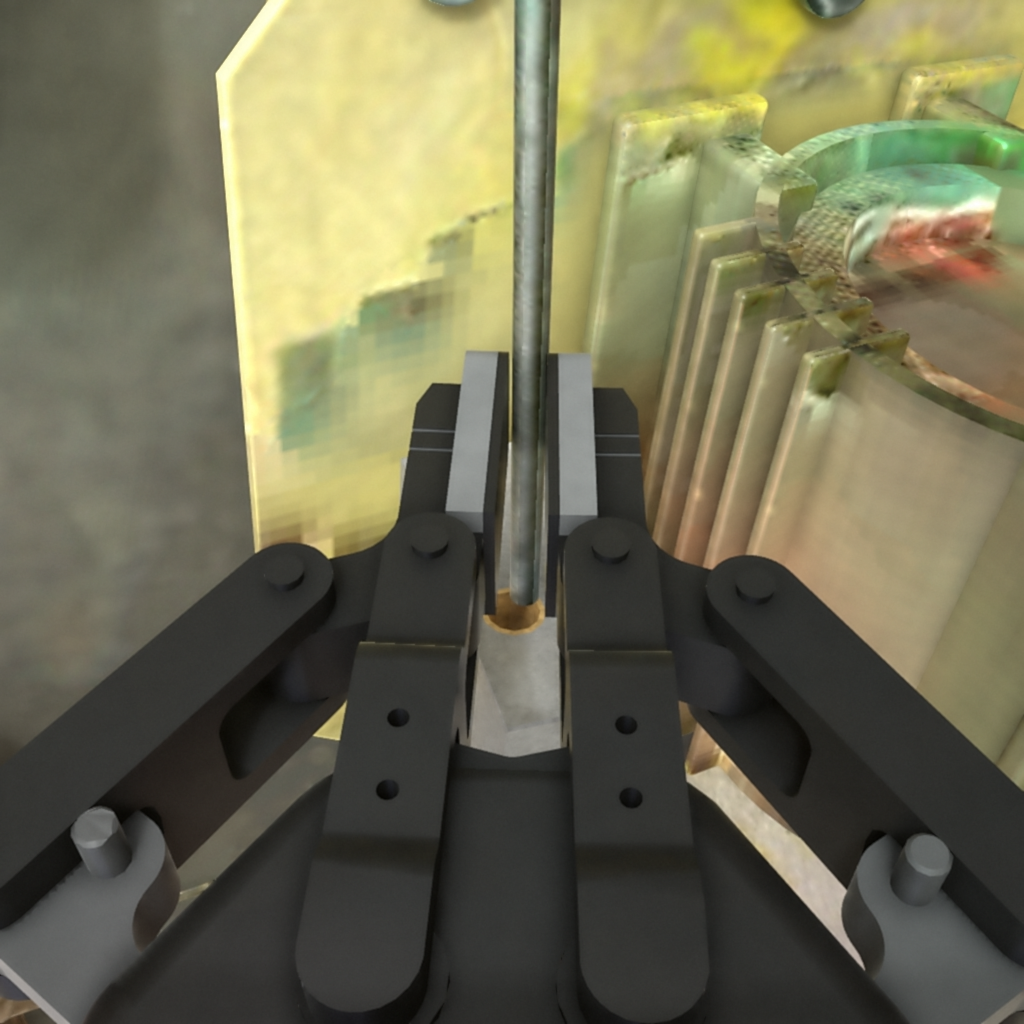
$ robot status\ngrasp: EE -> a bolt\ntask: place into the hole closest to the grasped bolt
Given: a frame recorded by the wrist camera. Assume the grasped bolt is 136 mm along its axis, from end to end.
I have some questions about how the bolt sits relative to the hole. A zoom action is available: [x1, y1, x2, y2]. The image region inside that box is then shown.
[440, 470, 630, 660]
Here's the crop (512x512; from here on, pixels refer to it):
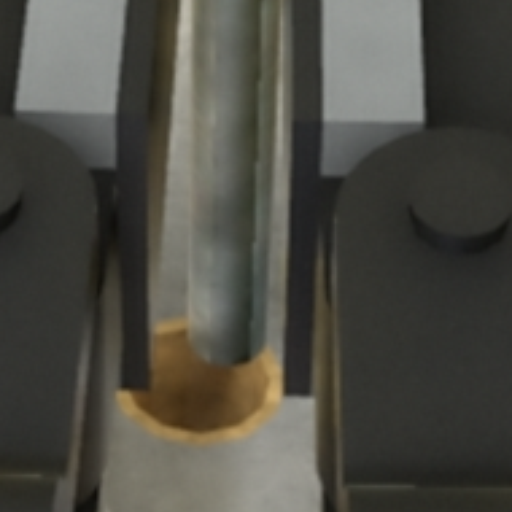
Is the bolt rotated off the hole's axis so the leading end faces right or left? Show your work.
Leading end at (228, 335)
30 mm back along its center line: (234, 46)
If it were straight, that would be at (266, 16)
The difference has a component of 28.3 px left
At about 15.36 px/mm, that's 28.3 / 15.36 = 1.8 mm
Its rear end leans asin(1.8 / 30) = 3° that way, so its leading end points right
So: Right
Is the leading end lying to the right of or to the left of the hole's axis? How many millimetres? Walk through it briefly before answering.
Leading end at (228, 335), hole at (197, 379)
Gap along the axis ≈ 3.0 mm
Pushed straight in, it lands at (224, 364)
Its miss has a component of 25.5 px right
Scale that way ≈ 13.9 px/mm
Offset = 25.5 / 13.9 = 1.8 mm
So: 1.8 mm right
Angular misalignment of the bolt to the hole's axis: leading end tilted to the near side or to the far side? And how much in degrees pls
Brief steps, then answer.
If it were straight, the bolt would be seen about 44° from end-on
It's seen about 39° from end-on
Its rear end leans 44 - 39 = 5° to the near side, so its leading end points to the far side
So: 5° to the far side
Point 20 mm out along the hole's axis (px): (220, 176)
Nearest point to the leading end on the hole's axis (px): (200, 350)
